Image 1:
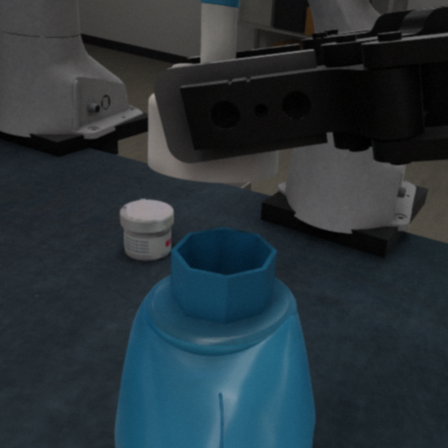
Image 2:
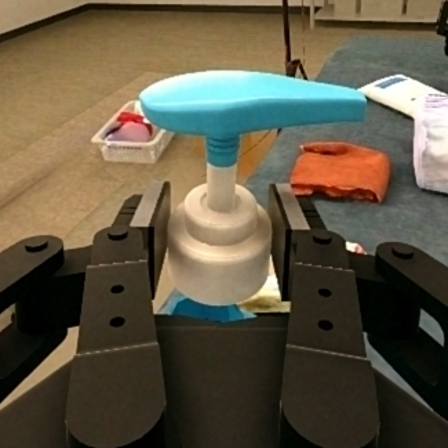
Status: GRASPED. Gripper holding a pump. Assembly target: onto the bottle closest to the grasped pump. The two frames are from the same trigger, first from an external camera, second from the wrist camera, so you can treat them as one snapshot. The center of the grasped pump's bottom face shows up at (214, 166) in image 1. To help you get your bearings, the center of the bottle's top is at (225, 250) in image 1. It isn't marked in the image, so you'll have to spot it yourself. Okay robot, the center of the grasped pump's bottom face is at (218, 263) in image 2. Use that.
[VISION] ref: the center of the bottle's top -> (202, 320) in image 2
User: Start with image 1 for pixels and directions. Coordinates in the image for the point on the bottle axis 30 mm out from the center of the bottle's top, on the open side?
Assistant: (230, 153)

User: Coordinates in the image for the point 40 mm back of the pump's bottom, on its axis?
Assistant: (219, 17)

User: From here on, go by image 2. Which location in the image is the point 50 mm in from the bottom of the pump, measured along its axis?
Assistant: (222, 139)

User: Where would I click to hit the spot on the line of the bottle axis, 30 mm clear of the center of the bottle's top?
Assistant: (192, 259)

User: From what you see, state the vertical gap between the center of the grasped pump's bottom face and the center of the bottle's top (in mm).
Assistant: 23 mm

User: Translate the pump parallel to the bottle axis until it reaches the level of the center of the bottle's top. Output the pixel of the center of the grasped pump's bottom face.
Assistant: (224, 309)

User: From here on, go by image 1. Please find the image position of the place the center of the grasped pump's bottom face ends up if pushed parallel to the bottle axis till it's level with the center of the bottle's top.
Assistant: (212, 236)

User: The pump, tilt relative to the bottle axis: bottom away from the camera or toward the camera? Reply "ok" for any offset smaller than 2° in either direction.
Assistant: toward

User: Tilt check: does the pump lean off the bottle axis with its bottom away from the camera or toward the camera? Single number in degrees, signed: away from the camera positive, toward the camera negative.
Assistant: -7.3

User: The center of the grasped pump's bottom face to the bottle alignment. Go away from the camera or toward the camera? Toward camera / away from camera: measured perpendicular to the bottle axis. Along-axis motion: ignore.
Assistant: toward

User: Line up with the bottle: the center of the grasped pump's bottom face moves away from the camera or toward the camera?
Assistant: toward

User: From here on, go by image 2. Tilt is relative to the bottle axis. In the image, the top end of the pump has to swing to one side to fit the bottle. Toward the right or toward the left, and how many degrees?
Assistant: Toward the left, 7.2°

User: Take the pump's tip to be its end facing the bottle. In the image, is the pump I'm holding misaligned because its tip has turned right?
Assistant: No
